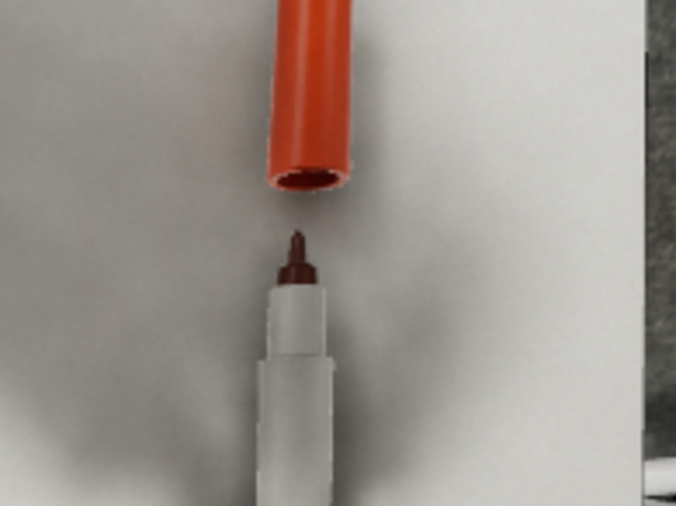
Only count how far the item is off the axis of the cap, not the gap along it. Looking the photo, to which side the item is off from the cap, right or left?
Left
